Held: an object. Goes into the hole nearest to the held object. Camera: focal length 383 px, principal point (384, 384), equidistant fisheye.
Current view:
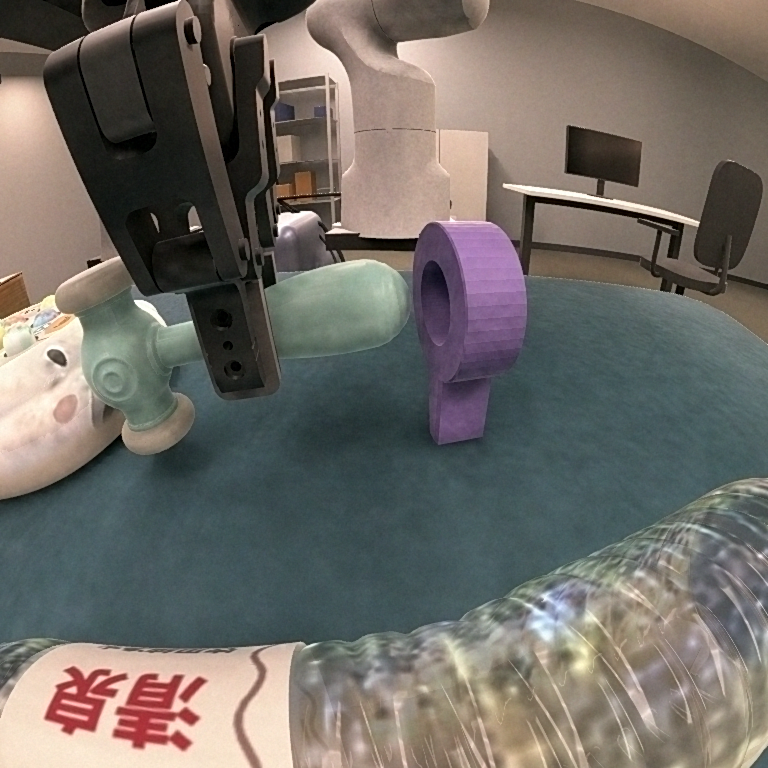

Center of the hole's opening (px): (434, 302)
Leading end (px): (410, 295)
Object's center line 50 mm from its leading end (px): (267, 323)
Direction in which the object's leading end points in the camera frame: [0.98, -0.20, 0.08]
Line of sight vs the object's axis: 79°
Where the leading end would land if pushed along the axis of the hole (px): (435, 293)
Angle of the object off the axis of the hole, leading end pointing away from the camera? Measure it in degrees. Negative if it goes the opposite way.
-4
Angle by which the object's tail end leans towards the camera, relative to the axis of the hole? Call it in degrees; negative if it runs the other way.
-4
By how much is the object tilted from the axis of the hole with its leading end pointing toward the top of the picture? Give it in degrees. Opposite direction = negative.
+5
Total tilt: 6°
